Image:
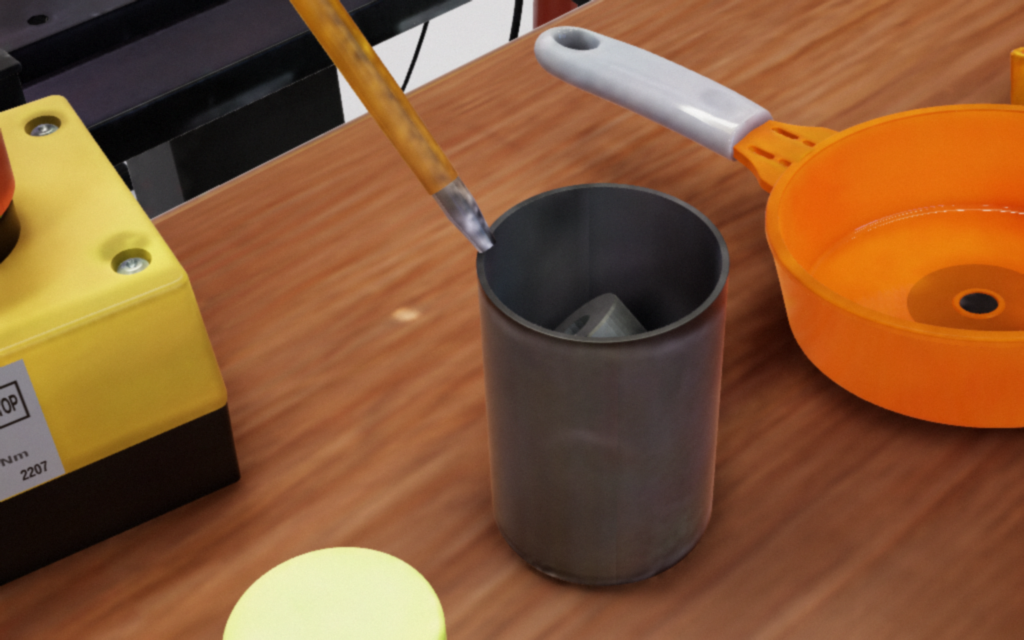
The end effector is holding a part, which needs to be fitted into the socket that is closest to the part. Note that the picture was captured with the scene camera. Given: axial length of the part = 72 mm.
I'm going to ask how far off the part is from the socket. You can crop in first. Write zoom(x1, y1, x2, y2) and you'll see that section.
zoom(240, 50, 640, 450)
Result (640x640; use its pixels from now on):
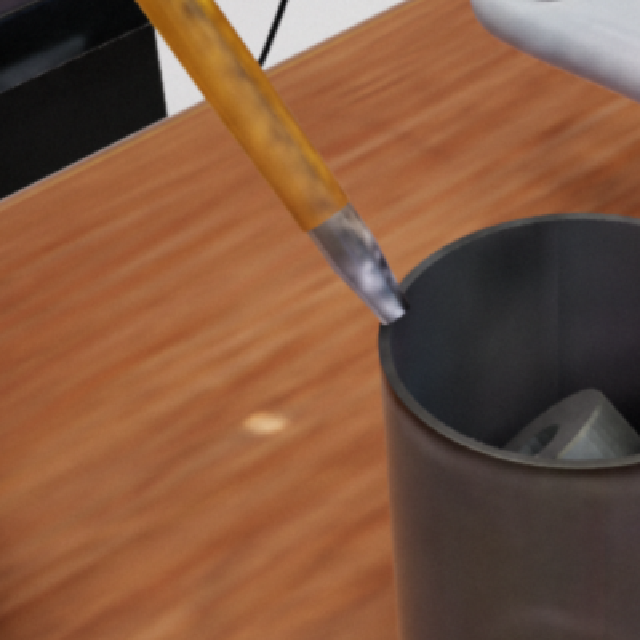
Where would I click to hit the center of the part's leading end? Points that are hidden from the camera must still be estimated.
[397, 315]
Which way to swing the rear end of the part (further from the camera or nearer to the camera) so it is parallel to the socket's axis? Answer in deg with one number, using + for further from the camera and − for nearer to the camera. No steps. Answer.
-1
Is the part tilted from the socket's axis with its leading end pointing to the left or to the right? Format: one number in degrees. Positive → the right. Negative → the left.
-7
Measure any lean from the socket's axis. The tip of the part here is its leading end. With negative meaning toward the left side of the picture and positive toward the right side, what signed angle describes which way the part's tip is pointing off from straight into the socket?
-7°
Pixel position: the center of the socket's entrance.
[535, 445]
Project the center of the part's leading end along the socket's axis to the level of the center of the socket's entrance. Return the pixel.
[532, 467]
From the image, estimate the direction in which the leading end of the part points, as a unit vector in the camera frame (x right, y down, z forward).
[0.57, 0.80, 0.21]
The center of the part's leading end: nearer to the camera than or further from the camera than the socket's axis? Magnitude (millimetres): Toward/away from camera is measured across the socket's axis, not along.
Nearer, 6.1 mm
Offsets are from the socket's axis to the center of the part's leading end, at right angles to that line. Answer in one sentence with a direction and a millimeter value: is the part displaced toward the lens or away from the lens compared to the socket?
It is displaced 6.1 mm toward the lens.
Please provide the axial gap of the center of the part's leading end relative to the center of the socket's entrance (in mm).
22.2 mm
